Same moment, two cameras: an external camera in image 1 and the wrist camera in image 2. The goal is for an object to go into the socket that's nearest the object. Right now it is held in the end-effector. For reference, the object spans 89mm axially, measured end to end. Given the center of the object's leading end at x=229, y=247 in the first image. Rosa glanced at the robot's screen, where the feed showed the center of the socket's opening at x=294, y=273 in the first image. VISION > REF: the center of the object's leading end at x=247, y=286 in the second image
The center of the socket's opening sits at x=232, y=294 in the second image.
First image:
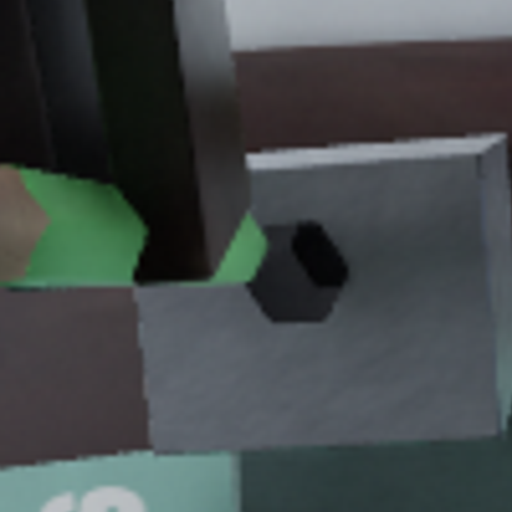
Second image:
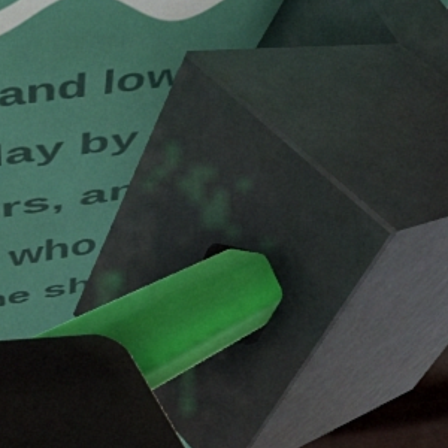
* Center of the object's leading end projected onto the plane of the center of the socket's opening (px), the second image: x=279, y=277
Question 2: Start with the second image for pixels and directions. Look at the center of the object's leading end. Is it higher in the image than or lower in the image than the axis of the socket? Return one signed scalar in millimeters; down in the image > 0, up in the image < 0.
-0.3
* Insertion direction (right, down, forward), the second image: [0.71, -0.23, 0.67]
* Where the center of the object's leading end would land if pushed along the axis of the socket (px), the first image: x=239, y=242
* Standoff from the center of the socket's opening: 5.5 mm
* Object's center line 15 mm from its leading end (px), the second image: x=161, y=330
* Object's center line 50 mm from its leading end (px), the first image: x=99, y=235
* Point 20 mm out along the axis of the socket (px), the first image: x=260, y=296
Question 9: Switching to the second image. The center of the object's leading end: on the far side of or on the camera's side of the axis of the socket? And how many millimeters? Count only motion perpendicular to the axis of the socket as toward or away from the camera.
Camera's side, 7.3 mm
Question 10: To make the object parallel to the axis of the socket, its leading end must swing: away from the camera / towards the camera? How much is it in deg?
Towards, 4°
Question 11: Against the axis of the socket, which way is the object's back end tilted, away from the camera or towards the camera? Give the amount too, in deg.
Towards, 4°
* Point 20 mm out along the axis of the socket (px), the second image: x=106, y=332
